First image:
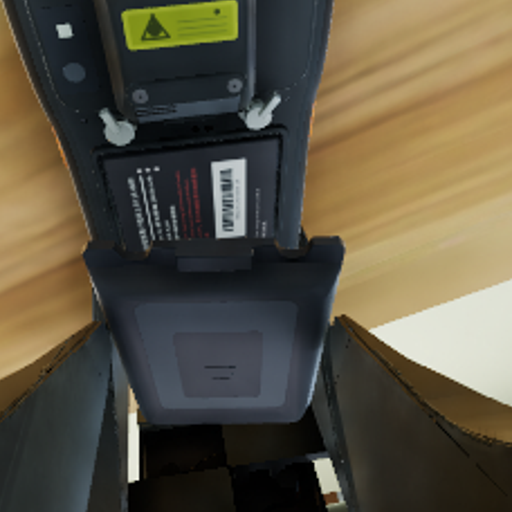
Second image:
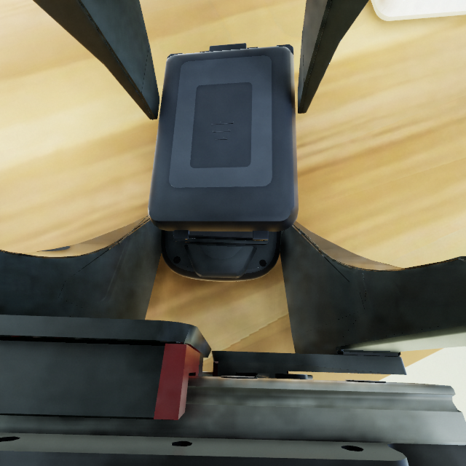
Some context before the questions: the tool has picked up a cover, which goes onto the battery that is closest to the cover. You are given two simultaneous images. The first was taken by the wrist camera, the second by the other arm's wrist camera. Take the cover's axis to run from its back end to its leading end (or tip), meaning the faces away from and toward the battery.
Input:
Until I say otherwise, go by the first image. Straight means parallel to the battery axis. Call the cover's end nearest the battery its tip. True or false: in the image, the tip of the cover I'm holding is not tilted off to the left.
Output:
True
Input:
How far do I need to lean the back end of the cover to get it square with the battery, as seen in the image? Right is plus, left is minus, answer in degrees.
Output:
8.4°
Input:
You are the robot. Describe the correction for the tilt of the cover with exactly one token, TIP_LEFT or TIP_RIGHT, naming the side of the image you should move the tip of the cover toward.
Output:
TIP_LEFT
